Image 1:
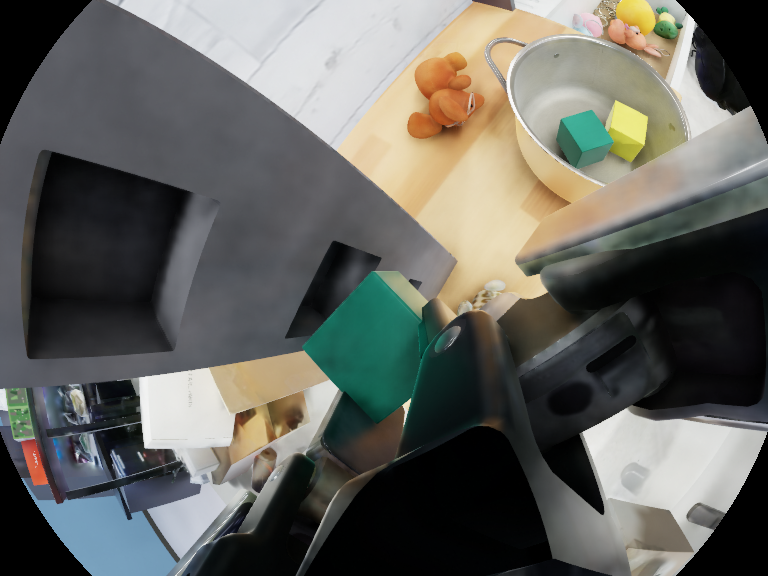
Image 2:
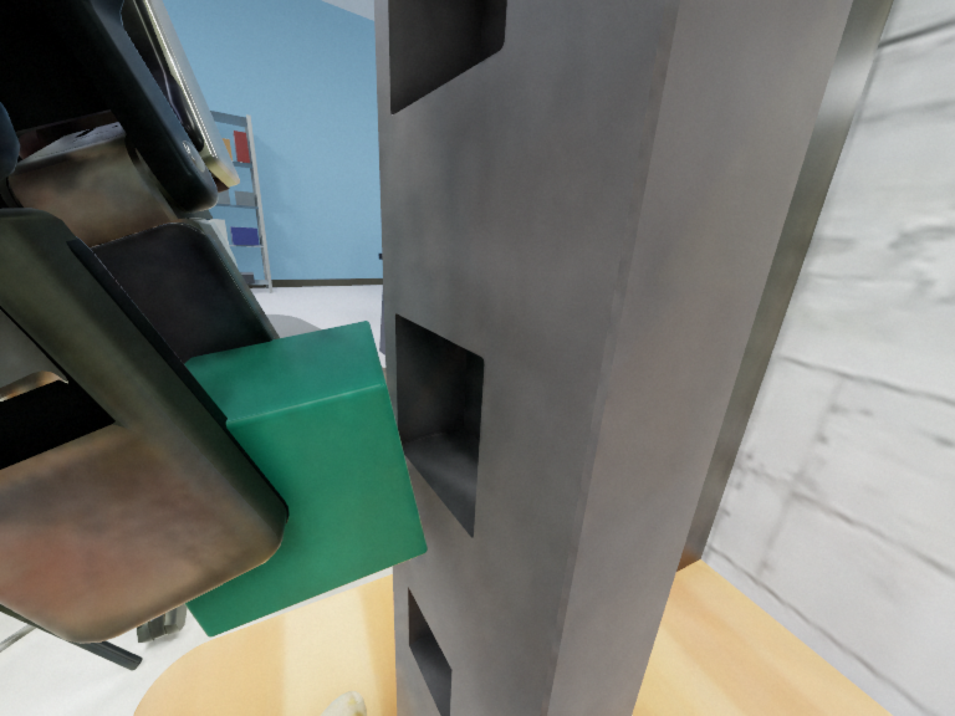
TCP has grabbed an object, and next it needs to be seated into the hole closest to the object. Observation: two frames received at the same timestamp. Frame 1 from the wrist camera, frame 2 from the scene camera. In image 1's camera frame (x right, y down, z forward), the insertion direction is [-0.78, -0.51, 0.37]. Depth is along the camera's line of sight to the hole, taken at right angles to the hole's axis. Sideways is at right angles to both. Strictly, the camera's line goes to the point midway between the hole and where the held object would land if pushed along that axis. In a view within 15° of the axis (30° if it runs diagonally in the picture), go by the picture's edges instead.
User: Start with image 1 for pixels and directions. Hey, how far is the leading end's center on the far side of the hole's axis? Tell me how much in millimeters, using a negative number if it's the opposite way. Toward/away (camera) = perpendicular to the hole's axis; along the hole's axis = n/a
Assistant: -0.2

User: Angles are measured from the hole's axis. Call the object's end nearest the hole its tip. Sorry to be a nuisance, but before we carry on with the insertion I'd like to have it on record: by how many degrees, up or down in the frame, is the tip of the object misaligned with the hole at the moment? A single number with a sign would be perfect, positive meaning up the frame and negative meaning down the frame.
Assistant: +10.8°

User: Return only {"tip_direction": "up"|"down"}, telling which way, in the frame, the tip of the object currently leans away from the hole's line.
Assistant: {"tip_direction": "up"}

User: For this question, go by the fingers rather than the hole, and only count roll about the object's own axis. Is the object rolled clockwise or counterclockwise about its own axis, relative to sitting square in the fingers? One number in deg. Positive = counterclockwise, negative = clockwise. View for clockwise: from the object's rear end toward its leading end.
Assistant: -1.4

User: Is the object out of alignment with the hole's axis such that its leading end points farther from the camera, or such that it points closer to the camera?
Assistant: closer

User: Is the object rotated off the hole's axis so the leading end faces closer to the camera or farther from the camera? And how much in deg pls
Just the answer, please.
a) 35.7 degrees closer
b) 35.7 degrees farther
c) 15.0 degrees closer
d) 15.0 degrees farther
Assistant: c

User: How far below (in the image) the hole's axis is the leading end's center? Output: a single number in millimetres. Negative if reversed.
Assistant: -0.3

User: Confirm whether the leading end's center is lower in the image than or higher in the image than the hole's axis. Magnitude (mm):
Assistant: 0.3 mm higher
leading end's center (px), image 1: (353, 304)
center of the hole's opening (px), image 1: (337, 294)
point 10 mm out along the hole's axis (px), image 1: (361, 311)
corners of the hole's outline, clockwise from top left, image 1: (333, 239), (382, 258), (341, 331), (284, 339)
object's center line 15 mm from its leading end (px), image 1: (388, 341)
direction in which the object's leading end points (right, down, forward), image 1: [-0.69, -0.71, 0.14]
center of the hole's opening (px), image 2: (430, 414)
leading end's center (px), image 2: (395, 423)
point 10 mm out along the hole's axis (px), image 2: (375, 427)
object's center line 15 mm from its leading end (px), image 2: (301, 450)
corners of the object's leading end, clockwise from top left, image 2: (368, 319), (386, 383), (429, 554), (400, 444)
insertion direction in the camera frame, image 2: [0.82, -0.14, 0.55]
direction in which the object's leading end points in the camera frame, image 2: [0.93, -0.24, 0.26]
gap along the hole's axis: 6.6 mm
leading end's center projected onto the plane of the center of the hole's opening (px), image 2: (430, 414)
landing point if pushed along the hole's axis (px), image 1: (338, 293)
